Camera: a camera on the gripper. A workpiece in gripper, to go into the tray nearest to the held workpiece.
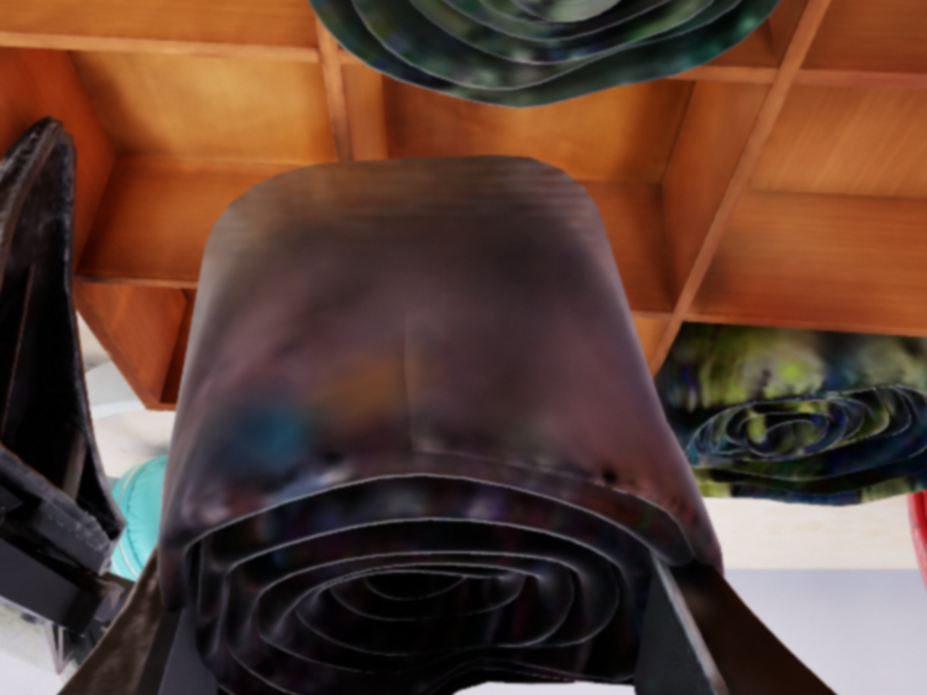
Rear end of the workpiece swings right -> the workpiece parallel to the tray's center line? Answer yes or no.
no

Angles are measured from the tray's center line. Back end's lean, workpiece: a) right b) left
a

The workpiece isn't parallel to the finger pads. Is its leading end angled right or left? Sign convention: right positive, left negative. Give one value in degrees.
-0.4

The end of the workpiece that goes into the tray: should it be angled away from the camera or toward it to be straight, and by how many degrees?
Toward the camera, 12.2°

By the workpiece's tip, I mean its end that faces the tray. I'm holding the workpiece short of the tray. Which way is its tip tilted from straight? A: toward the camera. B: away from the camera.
B
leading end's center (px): [407, 315]
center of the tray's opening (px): [533, 209]
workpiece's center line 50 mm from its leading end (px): [421, 526]
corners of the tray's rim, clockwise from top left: [339, 64], [776, 81], [672, 313], [370, 295]
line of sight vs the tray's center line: 51.4°
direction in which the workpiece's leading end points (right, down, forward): [-0.04, -0.73, 0.69]
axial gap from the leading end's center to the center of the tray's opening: 30.5 mm
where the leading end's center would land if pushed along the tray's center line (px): [419, 202]
